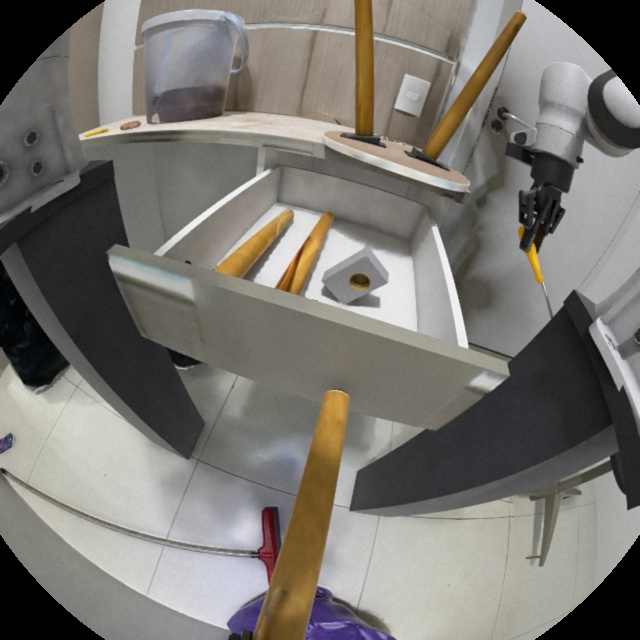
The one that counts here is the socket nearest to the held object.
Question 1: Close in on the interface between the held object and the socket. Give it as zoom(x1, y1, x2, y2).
zoom(180, 230, 470, 520)
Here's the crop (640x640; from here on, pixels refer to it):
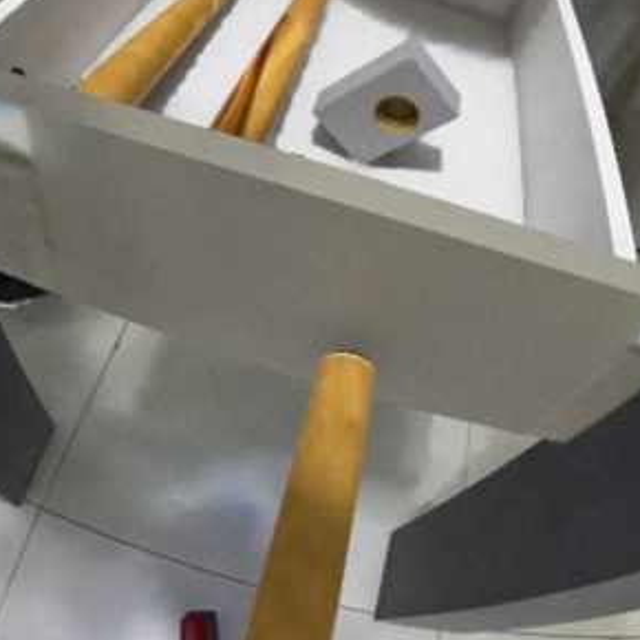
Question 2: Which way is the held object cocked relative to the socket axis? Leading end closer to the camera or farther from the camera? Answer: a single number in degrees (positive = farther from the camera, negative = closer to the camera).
6
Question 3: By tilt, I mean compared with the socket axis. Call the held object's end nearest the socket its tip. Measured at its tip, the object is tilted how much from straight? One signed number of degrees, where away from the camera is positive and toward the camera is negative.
+6°
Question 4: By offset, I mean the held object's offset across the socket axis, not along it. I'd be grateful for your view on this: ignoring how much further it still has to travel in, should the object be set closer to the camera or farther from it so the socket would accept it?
closer
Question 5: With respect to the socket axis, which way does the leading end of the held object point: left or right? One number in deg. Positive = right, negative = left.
-1
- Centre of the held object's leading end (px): (348, 359)
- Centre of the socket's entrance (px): (396, 115)
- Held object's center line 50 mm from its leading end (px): (327, 468)
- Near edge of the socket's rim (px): (399, 97)
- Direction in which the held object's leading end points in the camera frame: [0.19, -0.63, 0.75]
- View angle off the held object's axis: 56 degrees
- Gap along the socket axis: 148.7 mm
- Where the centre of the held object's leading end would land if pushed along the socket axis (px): (393, 132)
